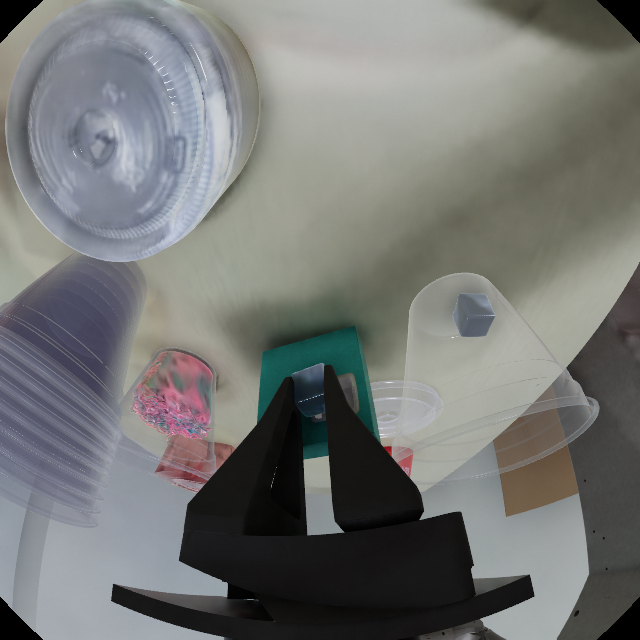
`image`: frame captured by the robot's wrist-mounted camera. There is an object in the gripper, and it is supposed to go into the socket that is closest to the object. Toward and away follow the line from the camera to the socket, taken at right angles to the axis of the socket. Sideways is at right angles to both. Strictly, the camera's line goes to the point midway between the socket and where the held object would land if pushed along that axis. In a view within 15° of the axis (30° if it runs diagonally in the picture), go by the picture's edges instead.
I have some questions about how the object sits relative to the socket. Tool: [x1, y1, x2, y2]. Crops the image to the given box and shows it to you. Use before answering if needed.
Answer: [280, 340, 390, 450]
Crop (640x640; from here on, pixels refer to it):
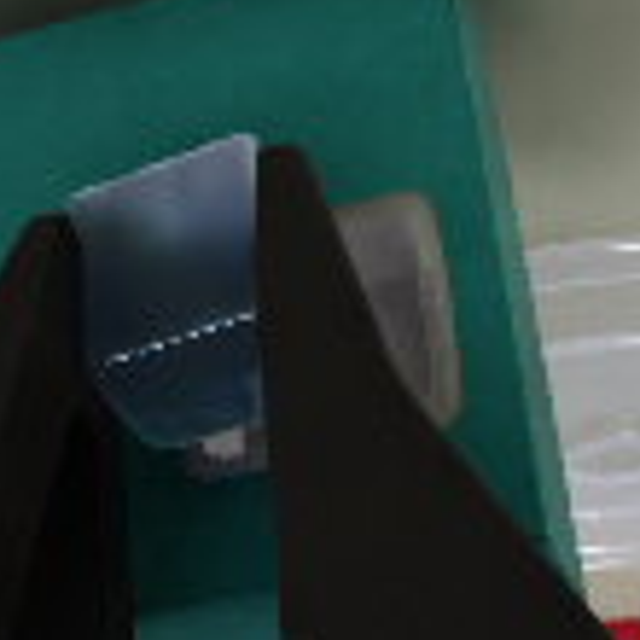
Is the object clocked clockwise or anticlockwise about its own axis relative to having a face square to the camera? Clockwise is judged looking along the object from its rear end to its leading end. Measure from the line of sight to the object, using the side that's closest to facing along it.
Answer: clockwise
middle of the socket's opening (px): [310, 331]
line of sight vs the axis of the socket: 33°
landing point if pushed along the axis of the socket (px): [248, 352]
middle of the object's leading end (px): [238, 339]
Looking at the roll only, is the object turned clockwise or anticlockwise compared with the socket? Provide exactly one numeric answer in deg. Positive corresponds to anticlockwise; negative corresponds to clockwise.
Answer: 7
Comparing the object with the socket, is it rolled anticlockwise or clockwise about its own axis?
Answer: anticlockwise
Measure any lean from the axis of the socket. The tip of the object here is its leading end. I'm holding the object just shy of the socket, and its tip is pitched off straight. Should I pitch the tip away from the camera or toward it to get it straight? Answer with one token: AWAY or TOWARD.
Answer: TOWARD
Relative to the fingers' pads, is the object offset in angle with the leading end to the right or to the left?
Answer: right
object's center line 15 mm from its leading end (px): [180, 262]
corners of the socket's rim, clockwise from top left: [191, 260], [413, 205], [443, 409], [202, 461]
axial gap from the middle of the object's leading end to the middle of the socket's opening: 2.6 mm
